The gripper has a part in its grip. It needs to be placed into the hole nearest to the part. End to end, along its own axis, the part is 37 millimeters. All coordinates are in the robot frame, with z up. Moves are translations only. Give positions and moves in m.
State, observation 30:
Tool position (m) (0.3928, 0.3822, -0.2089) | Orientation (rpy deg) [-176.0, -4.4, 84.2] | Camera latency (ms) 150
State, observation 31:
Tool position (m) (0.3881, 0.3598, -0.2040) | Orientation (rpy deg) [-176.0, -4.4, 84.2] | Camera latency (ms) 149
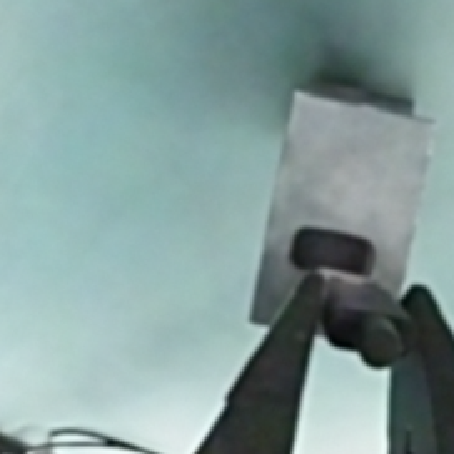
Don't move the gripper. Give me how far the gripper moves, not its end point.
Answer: (0.0000, 0.0000, 0.0000)
